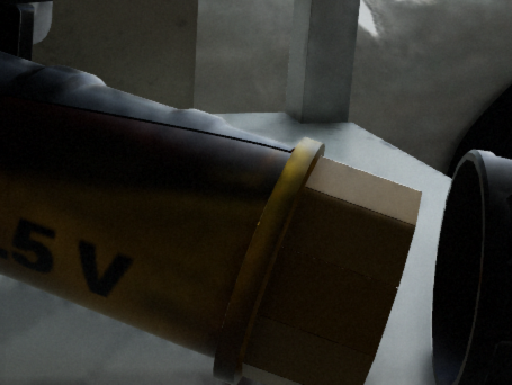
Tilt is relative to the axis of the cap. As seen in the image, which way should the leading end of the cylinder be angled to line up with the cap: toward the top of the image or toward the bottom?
top
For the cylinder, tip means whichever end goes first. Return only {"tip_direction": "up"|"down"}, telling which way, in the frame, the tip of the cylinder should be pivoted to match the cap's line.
{"tip_direction": "up"}
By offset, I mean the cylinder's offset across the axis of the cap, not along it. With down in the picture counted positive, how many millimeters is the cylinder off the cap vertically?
7 mm
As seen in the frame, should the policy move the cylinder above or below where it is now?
Above
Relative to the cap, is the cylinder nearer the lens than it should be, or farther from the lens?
Nearer
